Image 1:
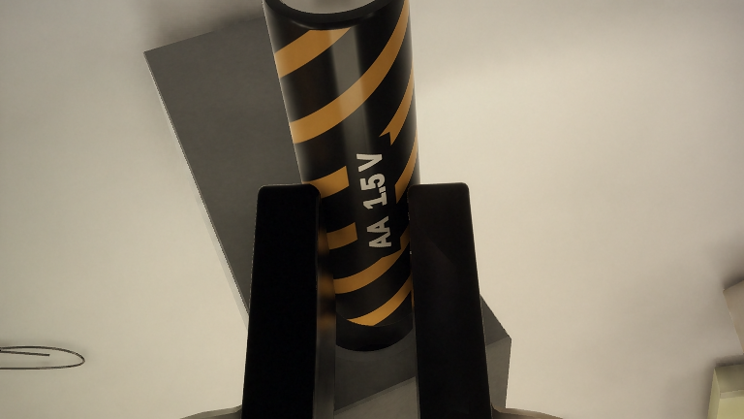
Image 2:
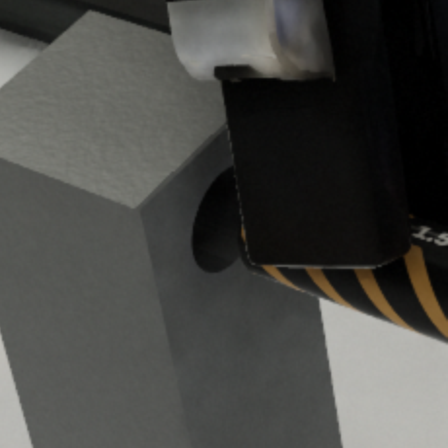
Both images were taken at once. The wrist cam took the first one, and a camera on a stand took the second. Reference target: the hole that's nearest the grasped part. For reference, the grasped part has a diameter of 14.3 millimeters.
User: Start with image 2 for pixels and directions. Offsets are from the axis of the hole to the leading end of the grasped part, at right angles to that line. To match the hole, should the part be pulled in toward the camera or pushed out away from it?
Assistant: Pushed out
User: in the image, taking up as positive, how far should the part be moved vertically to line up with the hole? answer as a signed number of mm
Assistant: -1 mm
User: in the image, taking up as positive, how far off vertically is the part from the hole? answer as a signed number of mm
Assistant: +1 mm
